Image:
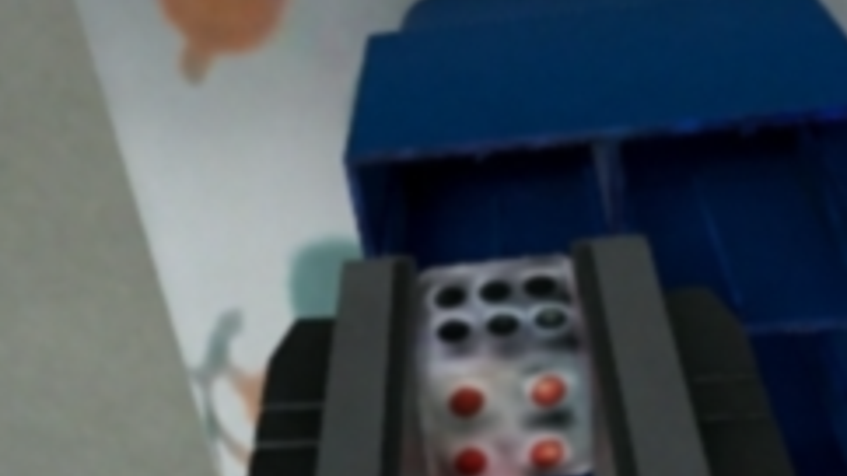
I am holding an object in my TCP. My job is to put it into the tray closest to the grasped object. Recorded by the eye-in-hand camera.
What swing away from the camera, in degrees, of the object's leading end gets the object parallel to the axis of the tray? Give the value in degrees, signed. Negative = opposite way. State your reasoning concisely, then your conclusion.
If it were straight, the object would be seen about 39° from end-on
It's seen about 40° from end-on
Its rear end leans 40 - 39 = 1° away from the camera, so its leading end points towards the camera
=> 1
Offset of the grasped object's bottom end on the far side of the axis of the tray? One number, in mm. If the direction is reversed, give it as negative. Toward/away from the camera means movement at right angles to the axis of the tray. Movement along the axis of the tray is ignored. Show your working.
Leading end at (498, 319), tray at (493, 255)
Gap along the axis ≈ 17.8 mm
Pushed straight in, it lands at (494, 224)
Its miss has a component of 30.5 px towards the camera
Scale that way ≈ 6.83 px/mm
Offset = 30.5 / 6.83 = 4.5 mm
=> -4.5
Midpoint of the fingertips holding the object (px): (502, 364)
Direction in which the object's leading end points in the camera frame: [0.06, -0.54, 0.84]
